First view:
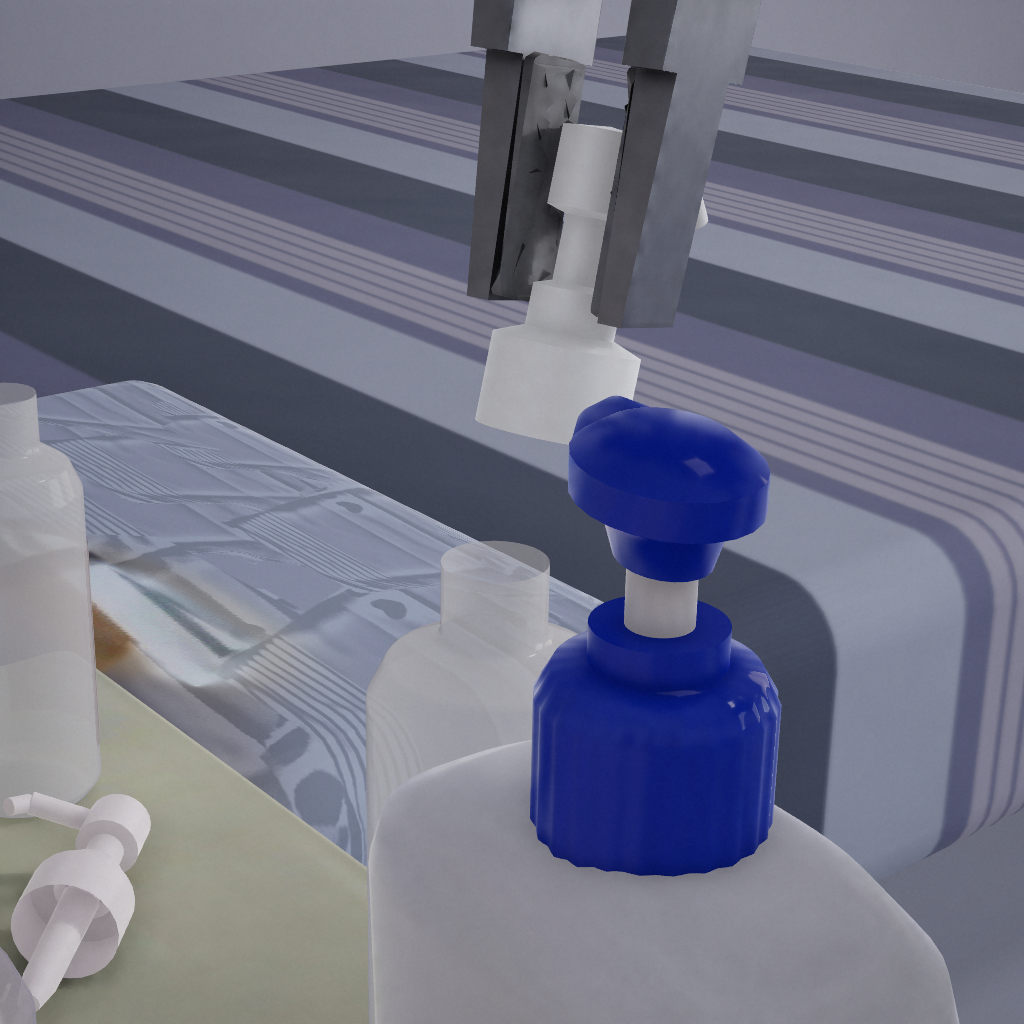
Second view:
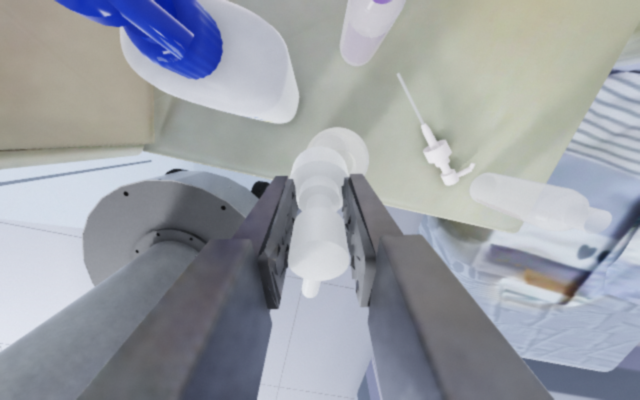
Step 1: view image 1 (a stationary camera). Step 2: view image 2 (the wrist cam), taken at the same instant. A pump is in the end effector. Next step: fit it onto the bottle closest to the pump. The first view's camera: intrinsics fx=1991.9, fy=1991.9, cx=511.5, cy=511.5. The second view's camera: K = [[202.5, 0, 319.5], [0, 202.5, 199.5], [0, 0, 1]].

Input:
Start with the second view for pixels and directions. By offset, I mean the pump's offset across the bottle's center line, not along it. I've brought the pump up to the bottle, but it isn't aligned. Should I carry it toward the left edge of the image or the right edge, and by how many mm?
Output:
The right edge, 11.4 mm

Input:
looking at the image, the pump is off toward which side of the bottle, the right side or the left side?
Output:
the left side

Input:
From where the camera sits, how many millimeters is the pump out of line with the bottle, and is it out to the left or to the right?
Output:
11.4 mm, to the left

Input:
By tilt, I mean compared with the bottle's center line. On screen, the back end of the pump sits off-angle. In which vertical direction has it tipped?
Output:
Down

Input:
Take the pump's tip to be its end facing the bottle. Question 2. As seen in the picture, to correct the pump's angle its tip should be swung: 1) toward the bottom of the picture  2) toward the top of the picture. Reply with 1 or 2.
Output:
1

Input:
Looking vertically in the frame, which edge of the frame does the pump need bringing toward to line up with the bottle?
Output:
The bottom edge

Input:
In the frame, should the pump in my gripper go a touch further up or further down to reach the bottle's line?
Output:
down

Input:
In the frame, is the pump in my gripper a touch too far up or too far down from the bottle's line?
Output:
up
